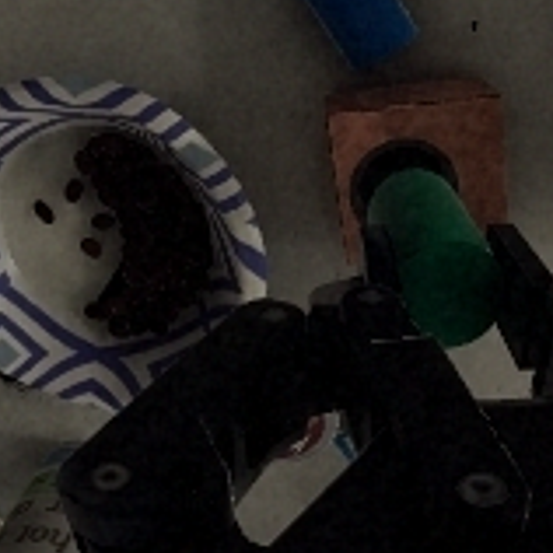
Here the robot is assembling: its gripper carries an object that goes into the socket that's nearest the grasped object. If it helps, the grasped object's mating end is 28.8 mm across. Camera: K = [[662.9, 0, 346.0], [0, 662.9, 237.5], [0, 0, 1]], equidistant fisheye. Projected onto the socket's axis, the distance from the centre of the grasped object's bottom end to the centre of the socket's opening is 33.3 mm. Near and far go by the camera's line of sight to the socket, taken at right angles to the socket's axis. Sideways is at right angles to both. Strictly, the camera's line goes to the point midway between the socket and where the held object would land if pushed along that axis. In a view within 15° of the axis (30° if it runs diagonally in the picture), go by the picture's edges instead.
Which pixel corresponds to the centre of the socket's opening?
(404, 191)
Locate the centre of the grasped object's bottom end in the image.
(413, 212)
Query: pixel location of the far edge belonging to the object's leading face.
(428, 250)
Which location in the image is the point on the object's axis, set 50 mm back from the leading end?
(441, 280)
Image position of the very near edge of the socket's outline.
(387, 150)
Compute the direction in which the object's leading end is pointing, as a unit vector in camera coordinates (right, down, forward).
[-0.05, -0.38, 0.92]
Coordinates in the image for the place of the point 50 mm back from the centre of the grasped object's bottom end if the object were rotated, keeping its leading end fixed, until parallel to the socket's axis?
(441, 285)
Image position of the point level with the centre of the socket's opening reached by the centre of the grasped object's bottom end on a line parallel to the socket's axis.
(399, 178)
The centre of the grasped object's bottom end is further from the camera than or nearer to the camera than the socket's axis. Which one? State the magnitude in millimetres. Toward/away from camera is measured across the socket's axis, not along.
Nearer, 5.5 mm
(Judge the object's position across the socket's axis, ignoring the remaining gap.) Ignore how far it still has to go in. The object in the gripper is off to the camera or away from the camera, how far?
To the camera, 5.5 mm.
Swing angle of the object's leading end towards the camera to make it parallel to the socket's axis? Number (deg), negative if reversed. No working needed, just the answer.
2
